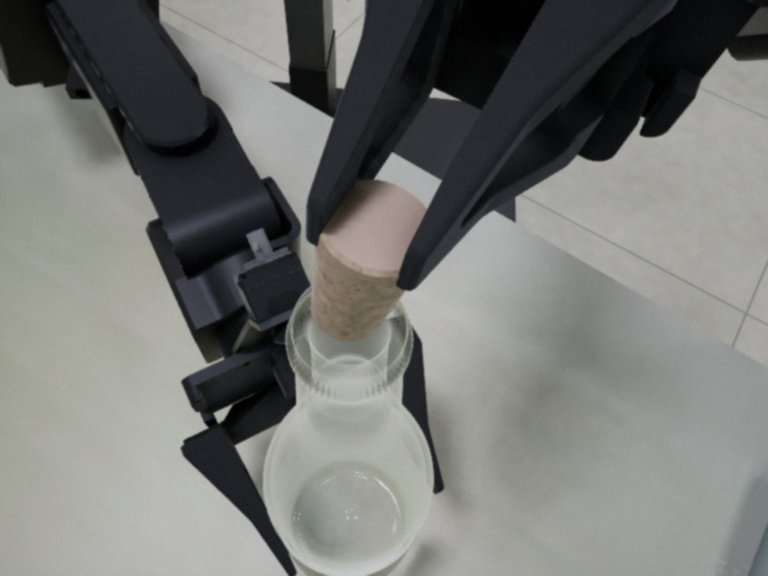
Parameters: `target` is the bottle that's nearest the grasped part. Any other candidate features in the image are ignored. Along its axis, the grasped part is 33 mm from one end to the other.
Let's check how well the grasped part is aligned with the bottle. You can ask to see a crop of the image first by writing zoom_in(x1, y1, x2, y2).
zoom_in(220, 160, 470, 410)
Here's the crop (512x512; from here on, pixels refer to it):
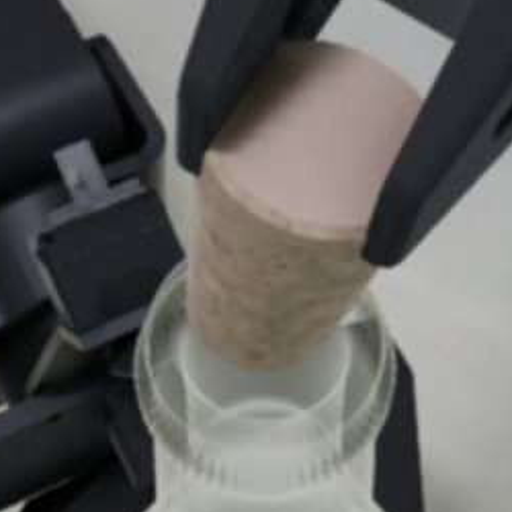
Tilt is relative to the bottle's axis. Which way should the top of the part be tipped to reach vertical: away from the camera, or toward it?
toward
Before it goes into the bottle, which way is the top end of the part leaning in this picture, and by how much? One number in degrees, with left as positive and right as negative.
-10°
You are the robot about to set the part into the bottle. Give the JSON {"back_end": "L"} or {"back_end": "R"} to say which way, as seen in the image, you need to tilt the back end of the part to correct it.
{"back_end": "L"}
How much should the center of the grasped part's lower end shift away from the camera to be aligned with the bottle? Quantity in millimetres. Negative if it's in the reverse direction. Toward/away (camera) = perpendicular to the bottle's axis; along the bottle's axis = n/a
+0.1
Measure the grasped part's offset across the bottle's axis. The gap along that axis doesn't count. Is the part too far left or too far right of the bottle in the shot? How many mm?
Left, 0.7 mm
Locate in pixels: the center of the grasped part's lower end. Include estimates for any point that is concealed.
(259, 308)
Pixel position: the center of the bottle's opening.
(265, 329)
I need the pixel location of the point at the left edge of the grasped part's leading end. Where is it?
(183, 301)
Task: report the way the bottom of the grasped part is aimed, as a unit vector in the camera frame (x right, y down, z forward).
[-0.23, 0.52, 0.82]
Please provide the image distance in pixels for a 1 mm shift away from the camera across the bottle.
7.8
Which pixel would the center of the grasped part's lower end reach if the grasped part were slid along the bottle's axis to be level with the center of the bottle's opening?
(259, 330)
